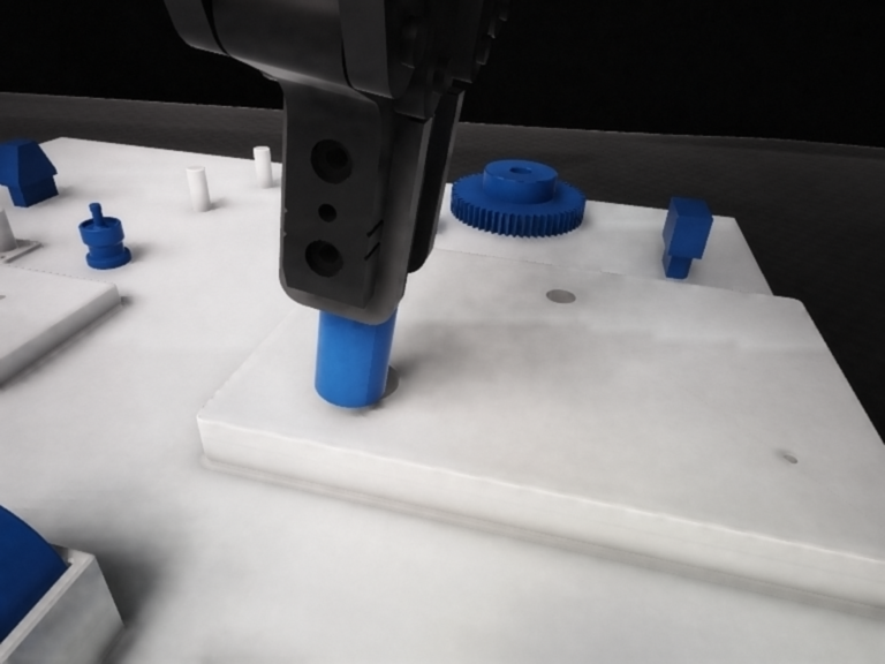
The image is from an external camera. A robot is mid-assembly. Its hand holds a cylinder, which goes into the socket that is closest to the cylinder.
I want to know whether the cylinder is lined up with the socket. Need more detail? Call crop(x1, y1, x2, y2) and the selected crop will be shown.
crop(270, 310, 460, 500)
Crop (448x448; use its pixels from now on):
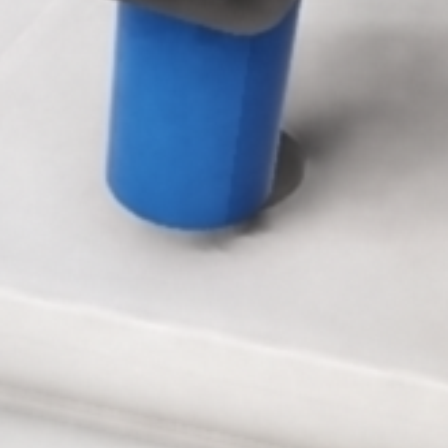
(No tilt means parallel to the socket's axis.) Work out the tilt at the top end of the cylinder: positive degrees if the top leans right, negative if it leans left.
+7°
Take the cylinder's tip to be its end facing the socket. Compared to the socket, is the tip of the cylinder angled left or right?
Left.
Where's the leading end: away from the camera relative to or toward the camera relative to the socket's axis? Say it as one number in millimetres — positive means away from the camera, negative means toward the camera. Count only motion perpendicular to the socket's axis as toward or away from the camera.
-6
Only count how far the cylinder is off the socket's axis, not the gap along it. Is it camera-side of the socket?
Yes.
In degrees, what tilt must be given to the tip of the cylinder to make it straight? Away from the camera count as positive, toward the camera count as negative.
-3°
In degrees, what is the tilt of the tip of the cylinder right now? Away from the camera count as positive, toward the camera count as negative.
+3°
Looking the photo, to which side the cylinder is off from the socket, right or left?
Left
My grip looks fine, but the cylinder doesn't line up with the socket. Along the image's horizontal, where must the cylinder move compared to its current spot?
To the right of it.
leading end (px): (189, 177)
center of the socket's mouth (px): (223, 164)
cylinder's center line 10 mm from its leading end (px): (198, 96)
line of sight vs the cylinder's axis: 50°
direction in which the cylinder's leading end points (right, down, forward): [-0.18, 0.81, 0.56]
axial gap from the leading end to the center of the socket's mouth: 3 mm
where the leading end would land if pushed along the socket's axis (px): (190, 204)
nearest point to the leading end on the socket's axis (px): (222, 137)
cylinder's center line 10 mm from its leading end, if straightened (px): (184, 92)
